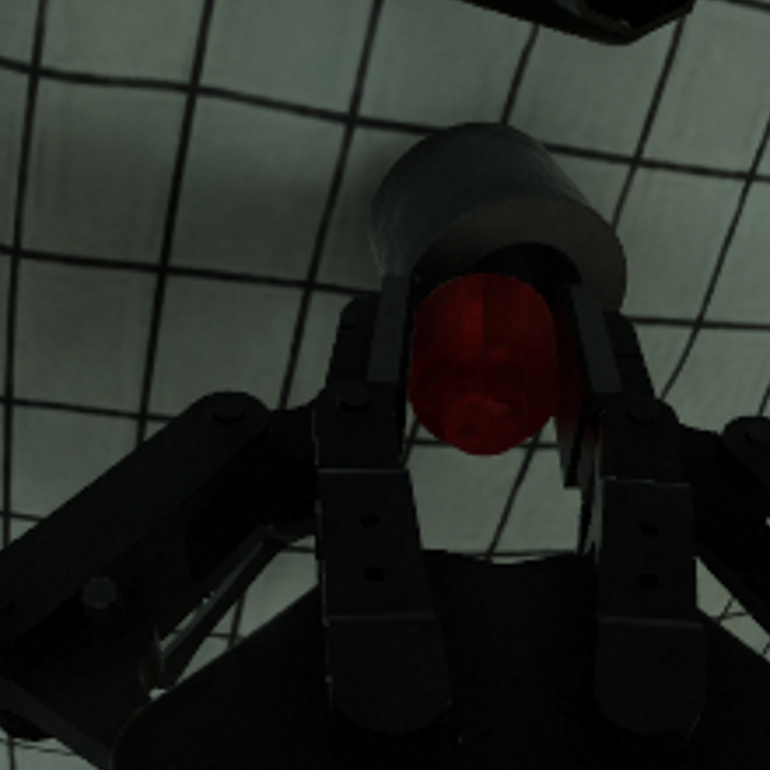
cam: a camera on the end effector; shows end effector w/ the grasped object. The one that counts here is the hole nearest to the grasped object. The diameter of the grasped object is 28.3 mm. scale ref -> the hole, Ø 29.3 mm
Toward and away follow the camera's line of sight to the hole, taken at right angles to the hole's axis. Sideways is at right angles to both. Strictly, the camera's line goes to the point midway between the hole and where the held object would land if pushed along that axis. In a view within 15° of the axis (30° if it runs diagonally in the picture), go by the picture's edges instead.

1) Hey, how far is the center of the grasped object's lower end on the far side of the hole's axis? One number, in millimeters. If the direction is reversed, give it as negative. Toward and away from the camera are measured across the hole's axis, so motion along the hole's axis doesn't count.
-5.3
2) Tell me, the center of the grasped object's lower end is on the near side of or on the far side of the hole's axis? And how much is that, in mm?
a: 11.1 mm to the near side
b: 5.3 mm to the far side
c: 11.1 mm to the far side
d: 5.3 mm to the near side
d
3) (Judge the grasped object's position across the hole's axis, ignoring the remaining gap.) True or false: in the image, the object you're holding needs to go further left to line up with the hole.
False
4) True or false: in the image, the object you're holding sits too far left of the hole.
True
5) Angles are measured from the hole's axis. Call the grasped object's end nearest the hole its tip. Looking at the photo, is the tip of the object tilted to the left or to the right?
To the right.
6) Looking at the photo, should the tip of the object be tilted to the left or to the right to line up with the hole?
To the left.
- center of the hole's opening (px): (517, 302)
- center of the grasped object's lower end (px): (482, 329)
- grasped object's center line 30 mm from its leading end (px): (486, 429)
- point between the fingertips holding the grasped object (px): (485, 338)
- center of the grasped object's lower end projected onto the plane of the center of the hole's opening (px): (470, 303)
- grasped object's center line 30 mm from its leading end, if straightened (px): (527, 420)
